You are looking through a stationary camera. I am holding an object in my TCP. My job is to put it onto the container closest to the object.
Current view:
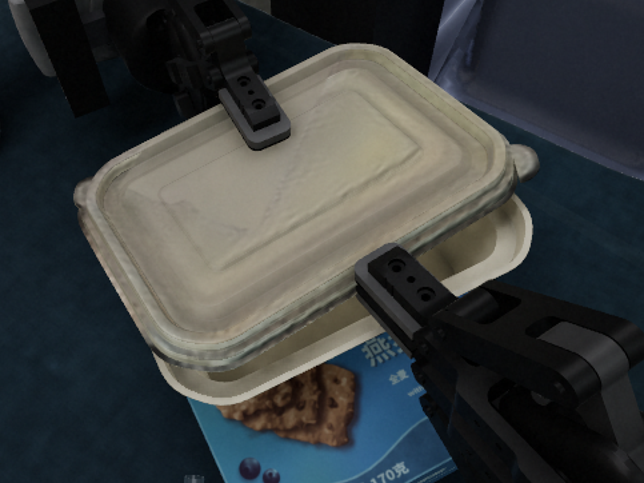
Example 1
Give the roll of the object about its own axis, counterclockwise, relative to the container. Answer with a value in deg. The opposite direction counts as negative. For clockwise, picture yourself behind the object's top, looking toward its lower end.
6.1

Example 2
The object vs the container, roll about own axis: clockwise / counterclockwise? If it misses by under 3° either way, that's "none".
Counterclockwise

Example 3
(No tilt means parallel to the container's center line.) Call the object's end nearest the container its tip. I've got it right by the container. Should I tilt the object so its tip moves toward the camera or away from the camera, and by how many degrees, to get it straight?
Tip away from the camera, 4.6°

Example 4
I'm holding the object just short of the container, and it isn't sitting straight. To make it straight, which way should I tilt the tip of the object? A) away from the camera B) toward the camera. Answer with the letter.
A

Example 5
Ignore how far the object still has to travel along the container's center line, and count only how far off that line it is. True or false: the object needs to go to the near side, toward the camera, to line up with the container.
True

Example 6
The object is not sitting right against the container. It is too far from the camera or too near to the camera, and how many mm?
Too far from the camera, by 14 mm.

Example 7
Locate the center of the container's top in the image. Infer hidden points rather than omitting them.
(311, 221)

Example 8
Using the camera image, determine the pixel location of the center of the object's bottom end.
(290, 185)

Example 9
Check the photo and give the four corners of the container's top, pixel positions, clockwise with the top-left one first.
(87, 200), (403, 68), (563, 245), (184, 431)

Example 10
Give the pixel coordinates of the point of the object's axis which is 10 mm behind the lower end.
(289, 170)

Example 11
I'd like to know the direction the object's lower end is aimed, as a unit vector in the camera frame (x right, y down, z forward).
[0.14, 0.59, 0.79]

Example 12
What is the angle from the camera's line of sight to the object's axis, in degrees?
41.5°

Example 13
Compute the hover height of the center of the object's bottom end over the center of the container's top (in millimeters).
9 mm

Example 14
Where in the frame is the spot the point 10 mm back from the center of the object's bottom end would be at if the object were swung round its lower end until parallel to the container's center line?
(290, 172)
